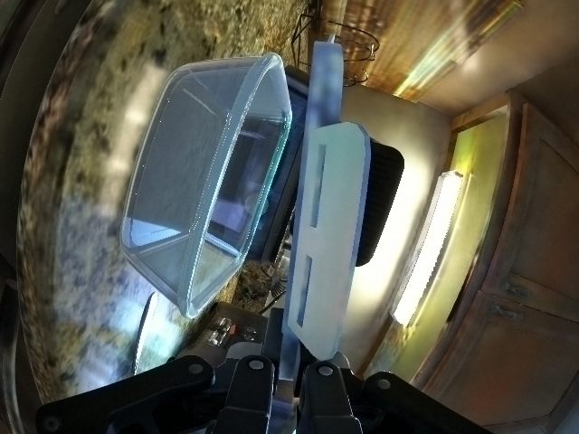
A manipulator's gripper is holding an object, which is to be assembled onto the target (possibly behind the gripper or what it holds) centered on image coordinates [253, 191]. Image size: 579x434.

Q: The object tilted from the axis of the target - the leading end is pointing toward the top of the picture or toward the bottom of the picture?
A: down
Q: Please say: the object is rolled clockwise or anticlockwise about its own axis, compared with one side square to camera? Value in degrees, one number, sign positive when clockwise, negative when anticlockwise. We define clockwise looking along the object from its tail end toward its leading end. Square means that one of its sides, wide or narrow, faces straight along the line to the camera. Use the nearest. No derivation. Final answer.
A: -6
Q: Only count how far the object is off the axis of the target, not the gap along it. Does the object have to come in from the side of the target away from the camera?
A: No
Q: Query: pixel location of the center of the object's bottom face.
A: x=297, y=207
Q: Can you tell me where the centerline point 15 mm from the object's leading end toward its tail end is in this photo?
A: x=320, y=210
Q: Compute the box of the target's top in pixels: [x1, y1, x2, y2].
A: [179, 31, 294, 339]
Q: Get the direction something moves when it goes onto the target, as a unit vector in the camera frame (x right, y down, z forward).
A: [-0.94, -0.33, 0.03]
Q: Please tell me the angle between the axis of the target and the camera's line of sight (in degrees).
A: 79
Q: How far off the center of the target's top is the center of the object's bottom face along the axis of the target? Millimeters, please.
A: 35 mm
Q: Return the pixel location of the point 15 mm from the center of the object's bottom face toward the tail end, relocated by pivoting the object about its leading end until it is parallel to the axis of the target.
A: x=318, y=215
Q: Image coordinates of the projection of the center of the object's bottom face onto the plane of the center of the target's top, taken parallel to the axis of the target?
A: x=248, y=190
